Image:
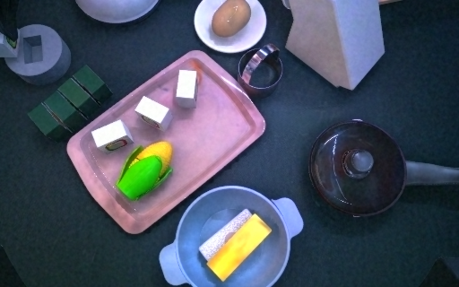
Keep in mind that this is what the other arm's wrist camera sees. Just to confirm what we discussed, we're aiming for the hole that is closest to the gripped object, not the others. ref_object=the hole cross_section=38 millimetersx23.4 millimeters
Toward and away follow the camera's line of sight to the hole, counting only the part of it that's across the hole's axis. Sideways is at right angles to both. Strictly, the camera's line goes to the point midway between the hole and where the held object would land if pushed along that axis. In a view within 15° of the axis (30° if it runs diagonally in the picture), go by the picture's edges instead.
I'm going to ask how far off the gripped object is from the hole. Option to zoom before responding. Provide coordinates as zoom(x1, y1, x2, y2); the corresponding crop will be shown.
zoom(0, 0, 100, 100)
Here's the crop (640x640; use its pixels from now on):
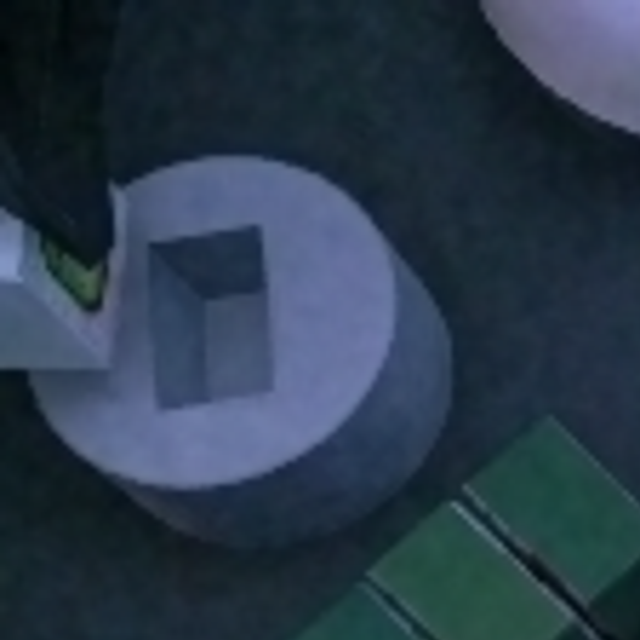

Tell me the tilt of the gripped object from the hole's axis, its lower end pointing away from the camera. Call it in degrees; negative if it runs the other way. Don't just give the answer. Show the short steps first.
If it were straight, the gripped object would be seen about 42° from end-on
It's seen about 36° from end-on
Its tail end leans 42 - 36 = 6° toward the camera, so its lower end points away from the camera
So: 6

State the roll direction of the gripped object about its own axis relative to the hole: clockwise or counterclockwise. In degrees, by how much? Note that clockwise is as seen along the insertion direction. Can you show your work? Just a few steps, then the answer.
Across its lower end, its midline runs from [7, 284] to [121, 285]
Matched to the hole, that would run from [7, 291] to [121, 277]
So it's rolled about 9° clockwise
So: Clockwise, 9 degrees

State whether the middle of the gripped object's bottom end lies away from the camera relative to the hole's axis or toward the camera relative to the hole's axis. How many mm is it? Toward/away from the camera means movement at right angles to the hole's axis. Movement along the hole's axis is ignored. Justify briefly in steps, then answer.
Lower end at [64, 284], hole at [209, 317]
Gap along the axis ≈ 7.3 mm
Pushed straight in, it lands at [85, 304]
Its miss has a component of 89.9 px away from the camera
Scale that way ≈ 4.44 px/mm
Offset = 89.9 / 4.44 = 20.2 mm
So: Away, 20.2 mm
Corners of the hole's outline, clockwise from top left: [144, 244], [261, 224], [275, 391], [155, 412]
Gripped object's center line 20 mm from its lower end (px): [12, 232]
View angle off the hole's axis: 39 degrees
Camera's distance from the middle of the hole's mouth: 53.4 cm
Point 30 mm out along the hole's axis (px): [126, 234]
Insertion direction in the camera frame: [-0.02, 0.26, 0.97]
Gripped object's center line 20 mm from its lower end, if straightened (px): [3, 228]
